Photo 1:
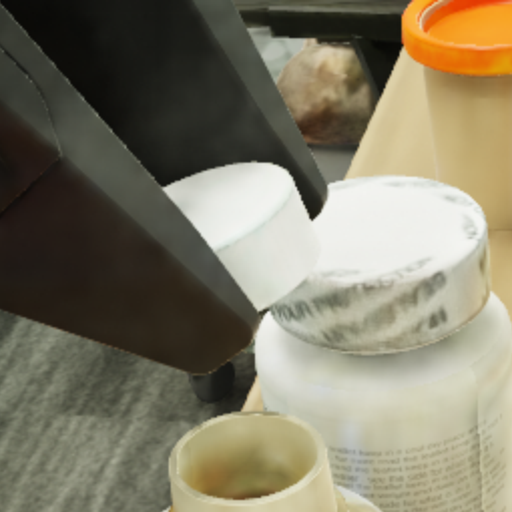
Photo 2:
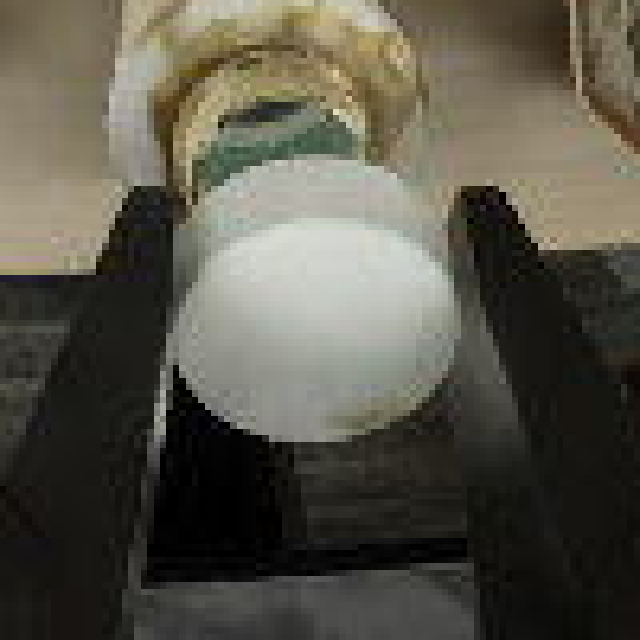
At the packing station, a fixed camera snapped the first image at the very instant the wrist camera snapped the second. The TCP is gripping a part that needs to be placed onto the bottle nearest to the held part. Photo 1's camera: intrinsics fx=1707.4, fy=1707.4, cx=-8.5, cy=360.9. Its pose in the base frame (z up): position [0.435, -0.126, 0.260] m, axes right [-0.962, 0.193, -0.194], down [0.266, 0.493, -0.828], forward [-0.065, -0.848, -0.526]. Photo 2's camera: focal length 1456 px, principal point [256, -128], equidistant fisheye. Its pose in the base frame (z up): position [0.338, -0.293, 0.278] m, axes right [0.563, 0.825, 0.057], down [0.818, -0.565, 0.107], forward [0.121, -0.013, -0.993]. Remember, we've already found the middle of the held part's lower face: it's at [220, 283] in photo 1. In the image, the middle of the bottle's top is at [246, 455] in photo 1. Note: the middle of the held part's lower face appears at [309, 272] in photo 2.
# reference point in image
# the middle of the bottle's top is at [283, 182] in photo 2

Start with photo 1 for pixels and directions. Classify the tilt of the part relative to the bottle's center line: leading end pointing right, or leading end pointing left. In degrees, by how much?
Right, 13°
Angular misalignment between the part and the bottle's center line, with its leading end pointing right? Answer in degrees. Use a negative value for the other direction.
13
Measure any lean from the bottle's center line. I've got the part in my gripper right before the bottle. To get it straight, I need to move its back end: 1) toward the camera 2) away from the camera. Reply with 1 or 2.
1
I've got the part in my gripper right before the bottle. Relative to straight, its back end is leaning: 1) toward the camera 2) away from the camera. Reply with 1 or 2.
2
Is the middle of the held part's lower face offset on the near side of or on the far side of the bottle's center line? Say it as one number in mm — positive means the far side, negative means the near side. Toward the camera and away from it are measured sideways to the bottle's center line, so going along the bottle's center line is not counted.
-0.3
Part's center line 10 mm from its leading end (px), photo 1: [193, 217]
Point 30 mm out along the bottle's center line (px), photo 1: [219, 268]
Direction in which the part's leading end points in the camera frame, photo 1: [0.40, 0.83, 0.39]
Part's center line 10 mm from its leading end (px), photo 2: [316, 336]
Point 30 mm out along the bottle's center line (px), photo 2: [307, 280]
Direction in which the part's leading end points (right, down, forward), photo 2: [-0.04, -0.35, 0.94]
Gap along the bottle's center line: 28.0 mm
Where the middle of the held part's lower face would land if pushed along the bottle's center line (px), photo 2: [286, 182]
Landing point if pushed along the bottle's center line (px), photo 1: [245, 456]
